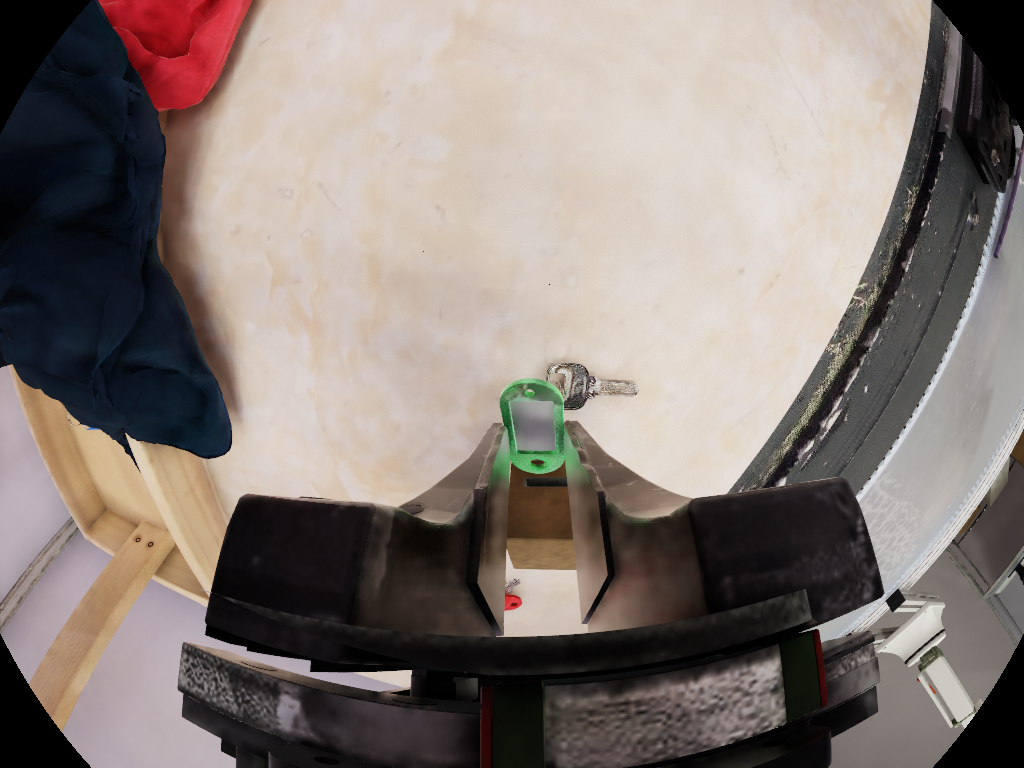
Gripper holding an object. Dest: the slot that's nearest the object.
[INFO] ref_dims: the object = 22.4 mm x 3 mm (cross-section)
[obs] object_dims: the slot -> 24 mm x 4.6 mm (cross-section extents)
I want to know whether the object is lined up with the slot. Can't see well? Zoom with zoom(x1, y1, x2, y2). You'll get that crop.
zoom(420, 330, 630, 540)
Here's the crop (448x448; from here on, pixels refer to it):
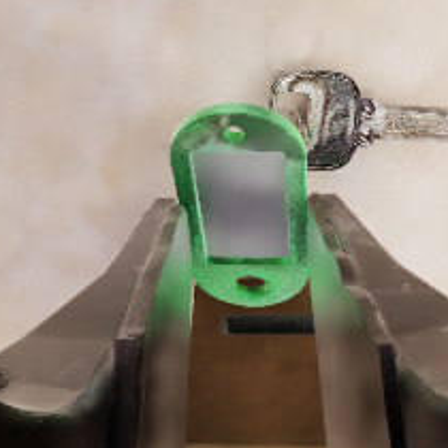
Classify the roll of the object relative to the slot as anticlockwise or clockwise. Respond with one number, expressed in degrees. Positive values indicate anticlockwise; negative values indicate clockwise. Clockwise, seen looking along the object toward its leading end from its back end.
-1
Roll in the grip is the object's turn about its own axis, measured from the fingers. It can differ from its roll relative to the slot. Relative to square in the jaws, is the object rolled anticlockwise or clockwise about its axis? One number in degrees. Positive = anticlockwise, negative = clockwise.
-7
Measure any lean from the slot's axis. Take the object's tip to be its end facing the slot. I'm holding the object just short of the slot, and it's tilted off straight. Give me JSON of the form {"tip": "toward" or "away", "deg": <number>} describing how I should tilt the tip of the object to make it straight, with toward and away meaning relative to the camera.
{"tip": "away", "deg": 4}
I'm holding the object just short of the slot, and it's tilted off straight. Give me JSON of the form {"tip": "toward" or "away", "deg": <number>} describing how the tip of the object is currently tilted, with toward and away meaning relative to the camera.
{"tip": "toward", "deg": 4}
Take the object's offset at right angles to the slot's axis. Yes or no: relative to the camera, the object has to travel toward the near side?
No
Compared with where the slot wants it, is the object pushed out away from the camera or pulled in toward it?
Pulled in
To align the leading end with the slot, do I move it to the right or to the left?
right
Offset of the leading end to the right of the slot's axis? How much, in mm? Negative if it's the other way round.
-5.4
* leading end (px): [252, 302]
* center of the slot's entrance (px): [281, 324]
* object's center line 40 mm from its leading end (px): [236, 150]
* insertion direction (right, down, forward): [0.12, 0.71, 0.69]
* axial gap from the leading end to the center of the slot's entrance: 16.1 mm
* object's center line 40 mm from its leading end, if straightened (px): [236, 163]
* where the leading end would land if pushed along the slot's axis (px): [257, 343]
